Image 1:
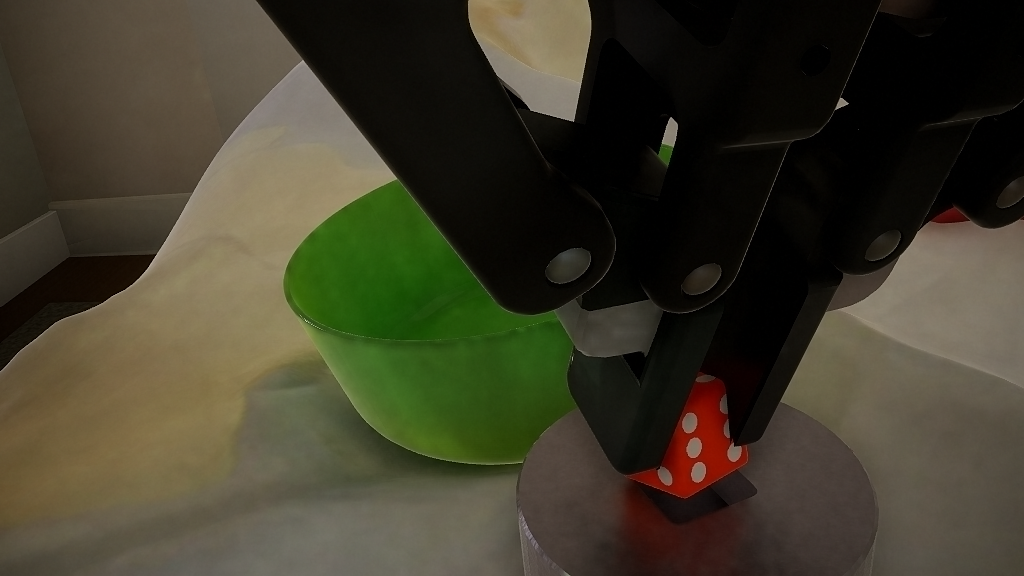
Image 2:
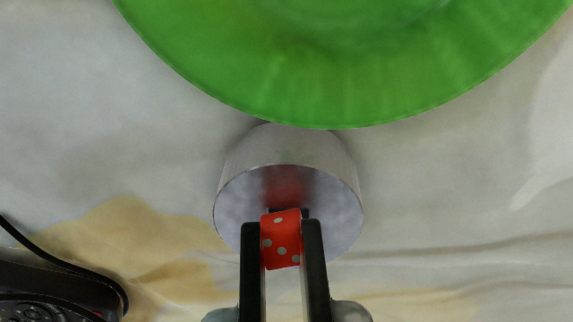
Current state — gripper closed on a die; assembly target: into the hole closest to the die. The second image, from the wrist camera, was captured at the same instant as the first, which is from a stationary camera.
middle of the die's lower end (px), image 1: (685, 471)
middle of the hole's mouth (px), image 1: (689, 479)
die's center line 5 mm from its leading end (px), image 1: (680, 443)
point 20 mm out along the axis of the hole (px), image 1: (690, 379)
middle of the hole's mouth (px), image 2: (287, 222)
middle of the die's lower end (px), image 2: (284, 227)
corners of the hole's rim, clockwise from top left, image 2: (265, 207), (309, 207), (308, 237), (267, 236)
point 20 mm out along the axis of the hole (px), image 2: (285, 265)
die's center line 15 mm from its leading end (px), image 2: (282, 249)
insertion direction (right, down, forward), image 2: [0.04, -0.60, 0.80]
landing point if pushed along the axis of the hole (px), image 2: (285, 223)
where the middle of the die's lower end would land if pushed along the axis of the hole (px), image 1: (685, 482)
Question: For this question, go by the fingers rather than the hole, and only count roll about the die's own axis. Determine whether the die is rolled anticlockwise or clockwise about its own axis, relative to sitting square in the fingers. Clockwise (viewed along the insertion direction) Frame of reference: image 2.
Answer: anticlockwise
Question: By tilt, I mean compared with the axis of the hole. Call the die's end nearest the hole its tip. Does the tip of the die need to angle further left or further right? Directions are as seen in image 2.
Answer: Further left
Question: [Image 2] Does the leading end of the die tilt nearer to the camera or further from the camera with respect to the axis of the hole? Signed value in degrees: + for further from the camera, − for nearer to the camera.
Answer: 16
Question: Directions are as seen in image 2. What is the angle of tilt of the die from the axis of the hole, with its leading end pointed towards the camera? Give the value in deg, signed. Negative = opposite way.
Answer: -16
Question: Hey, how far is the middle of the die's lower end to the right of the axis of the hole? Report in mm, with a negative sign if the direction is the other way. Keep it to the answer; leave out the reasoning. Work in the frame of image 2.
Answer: -1.0
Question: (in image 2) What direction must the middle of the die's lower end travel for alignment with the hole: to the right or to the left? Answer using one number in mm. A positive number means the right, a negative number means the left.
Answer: 1.0
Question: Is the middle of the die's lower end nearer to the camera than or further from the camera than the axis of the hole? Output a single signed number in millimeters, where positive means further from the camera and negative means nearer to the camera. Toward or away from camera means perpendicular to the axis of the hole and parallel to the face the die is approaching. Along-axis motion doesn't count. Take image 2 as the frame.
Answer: 0.3
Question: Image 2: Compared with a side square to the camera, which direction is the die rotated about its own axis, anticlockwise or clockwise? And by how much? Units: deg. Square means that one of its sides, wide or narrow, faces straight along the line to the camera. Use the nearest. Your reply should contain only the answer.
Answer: anticlockwise, 20 deg
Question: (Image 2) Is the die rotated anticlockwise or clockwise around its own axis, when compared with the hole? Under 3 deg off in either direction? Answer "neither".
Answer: anticlockwise
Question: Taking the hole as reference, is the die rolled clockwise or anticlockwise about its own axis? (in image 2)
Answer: anticlockwise
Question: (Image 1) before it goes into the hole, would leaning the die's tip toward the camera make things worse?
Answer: yes
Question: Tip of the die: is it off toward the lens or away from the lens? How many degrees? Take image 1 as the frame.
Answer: Toward the lens, 13°
